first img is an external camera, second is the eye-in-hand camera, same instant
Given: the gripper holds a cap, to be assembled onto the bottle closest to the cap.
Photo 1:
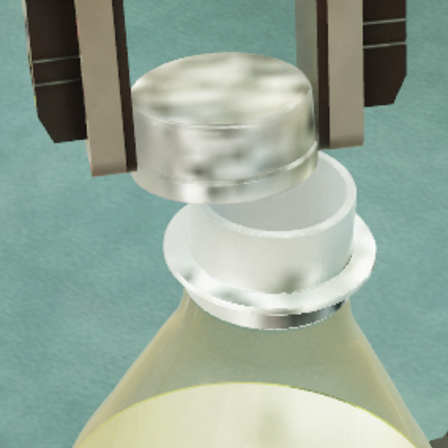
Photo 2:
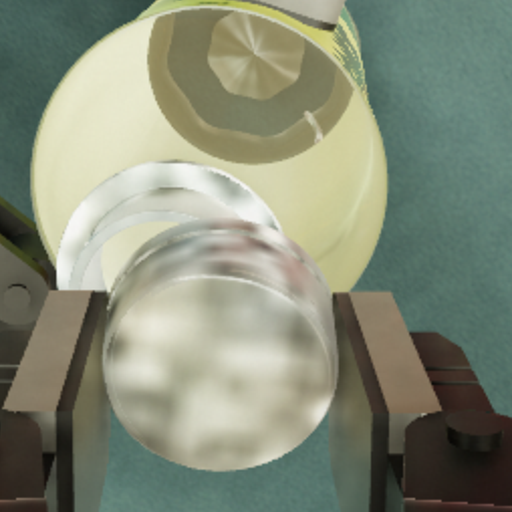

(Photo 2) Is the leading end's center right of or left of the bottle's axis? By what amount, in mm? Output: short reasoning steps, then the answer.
Leading end at (220, 320), bottle at (163, 304)
Gap along the axis ≈ 4.8 mm
Pushed straight on, it lands at (223, 306)
Its miss has a component of 58.0 px right
Scale that way ≈ 7.92 px/mm
Offset = 58.0 / 7.92 = 7.3 mm
Answer: right, 7.3 mm
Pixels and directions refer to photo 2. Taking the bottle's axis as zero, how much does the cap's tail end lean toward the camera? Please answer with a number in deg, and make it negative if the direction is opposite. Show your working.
Leading end at (220, 320)
10 mm back along its center line: (220, 364)
If it were straight, that would be at (214, 351)
The difference has a component of 12.1 px away from the camera
At about 8.2 px/mm, that's 12.1 / 8.2 = 1.5 mm
Its tail end leans asin(1.5 / 10) = 9° that way, so its leading end points toward the camera
Answer: -9
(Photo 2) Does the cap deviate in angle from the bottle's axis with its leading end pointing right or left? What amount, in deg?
left, 6 degrees
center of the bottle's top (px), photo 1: (273, 186)
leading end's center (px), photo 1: (224, 163)
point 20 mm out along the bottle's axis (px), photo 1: (278, 75)
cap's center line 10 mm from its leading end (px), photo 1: (220, 102)
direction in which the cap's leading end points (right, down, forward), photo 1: [0.08, 0.88, 0.46]
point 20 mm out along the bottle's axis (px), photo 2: (143, 366)
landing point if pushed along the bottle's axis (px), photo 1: (223, 189)
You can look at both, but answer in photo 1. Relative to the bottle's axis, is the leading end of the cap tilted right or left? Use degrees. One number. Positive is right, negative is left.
5
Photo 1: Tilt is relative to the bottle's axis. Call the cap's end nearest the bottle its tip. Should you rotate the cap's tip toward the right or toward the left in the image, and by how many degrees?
Toward the left, 5°
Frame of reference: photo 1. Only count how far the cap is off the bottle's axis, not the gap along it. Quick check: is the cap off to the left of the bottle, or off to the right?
It's off to the left.
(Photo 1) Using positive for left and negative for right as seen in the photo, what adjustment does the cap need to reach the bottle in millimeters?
-7.4 mm
